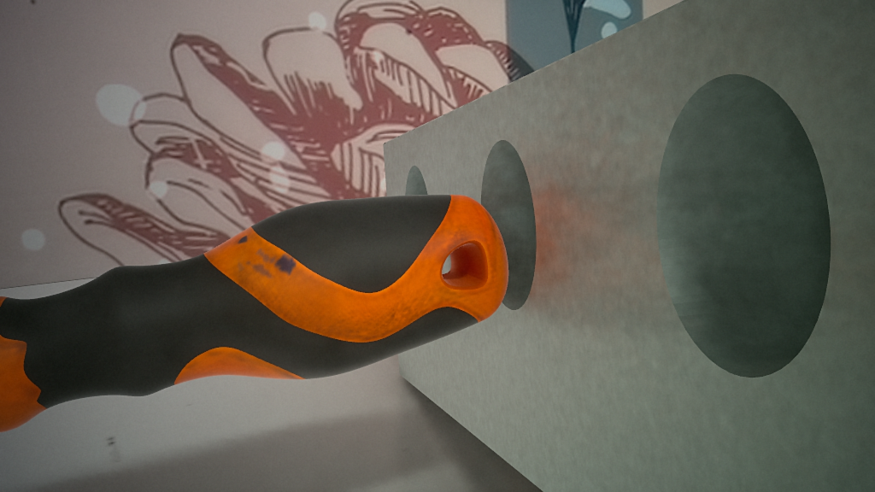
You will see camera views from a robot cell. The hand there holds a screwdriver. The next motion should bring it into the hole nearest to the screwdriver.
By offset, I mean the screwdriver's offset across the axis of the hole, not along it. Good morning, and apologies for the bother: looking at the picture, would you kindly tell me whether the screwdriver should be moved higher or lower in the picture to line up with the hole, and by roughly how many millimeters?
Higher, by 4.0 mm
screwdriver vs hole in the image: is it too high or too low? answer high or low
low
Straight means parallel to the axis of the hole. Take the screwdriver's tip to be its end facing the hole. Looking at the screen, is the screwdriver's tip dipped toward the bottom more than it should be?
No
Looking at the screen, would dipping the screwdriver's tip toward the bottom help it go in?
Yes
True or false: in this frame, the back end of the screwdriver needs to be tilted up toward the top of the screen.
True
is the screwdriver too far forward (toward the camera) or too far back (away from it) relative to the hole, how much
too far forward, 0.9 mm
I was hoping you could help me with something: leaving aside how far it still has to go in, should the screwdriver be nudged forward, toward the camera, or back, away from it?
back
